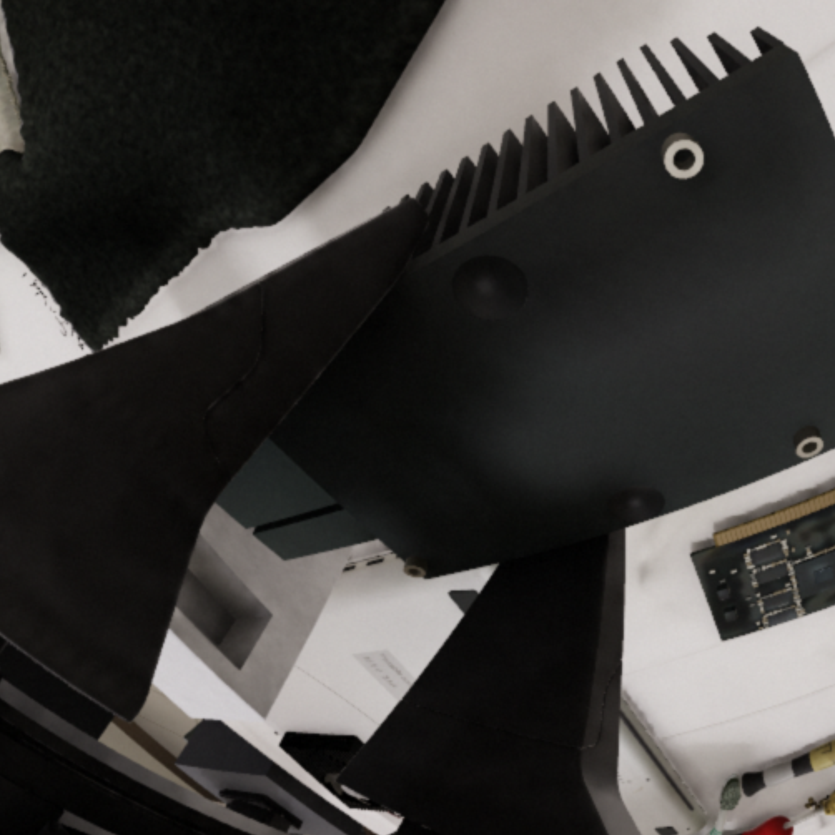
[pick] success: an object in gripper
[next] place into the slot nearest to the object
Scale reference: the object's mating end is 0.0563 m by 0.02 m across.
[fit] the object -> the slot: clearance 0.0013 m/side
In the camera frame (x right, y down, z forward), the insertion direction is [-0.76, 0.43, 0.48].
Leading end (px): (221, 462)
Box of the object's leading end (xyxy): [117, 357, 309, 560]
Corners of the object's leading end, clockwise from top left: (159, 357), (309, 501), (284, 560), (117, 412)
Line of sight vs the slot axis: 38 degrees
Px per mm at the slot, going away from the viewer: 2.8
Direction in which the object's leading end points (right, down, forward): [-0.72, 0.43, 0.54]
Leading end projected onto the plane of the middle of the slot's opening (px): (155, 487)
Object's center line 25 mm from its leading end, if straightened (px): (293, 434)

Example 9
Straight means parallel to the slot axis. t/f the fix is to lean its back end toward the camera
false

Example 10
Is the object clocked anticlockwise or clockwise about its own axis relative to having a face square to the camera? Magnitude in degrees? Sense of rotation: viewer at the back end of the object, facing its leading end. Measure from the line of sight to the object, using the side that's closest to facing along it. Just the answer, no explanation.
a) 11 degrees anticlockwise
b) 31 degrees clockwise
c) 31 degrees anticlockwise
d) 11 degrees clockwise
c

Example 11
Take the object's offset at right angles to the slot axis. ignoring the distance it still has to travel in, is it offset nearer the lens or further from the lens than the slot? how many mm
nearer the lens, 3 mm

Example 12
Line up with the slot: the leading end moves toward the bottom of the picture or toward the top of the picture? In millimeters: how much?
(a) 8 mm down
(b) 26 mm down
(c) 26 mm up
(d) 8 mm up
b

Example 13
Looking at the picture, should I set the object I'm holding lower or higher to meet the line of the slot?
lower

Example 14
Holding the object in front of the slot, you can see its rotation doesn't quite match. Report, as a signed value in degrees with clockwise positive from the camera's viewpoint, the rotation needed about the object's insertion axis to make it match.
+10 degrees
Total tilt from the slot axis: 4 degrees
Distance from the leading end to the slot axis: 26 mm
